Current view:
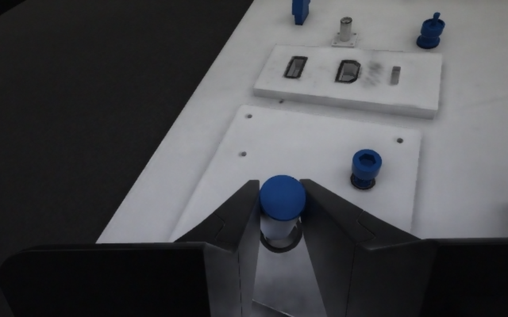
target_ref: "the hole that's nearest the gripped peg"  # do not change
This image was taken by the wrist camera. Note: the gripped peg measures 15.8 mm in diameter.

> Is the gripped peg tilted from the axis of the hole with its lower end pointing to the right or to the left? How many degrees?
left, 6°
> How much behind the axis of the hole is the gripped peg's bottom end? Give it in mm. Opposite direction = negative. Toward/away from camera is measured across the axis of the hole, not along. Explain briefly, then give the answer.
Lower end at x=276, y=223, hole at x=280, y=230
Gap along the axis ≈ 2.7 mm
Pushed straight in, it lands at x=276, y=225
Its miss has a component of 5.6 px away from the viewer
Scale that way ≈ 1.95 px/mm
Offset = 5.6 / 1.95 = 2.9 mm
=> 2.9
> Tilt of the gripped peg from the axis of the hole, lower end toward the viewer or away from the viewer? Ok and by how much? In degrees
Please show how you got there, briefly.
Lower end at x=276, y=223
30 mm back along its center line: x=279, y=210
If it were straight, that would be at x=265, y=197
The difference has a component of 16.0 px toward the viewer
At about 2.29 px/mm, that's 16.0 / 2.29 = 7.0 mm
Its rear end leans asin(7.0 / 30) = 13° that way, so its lower end points away from the viewer
=> away, 13°
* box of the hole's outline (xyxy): [263, 214, 297, 247]
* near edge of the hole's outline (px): x=286, y=246
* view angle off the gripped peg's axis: 10°
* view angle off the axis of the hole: 21°
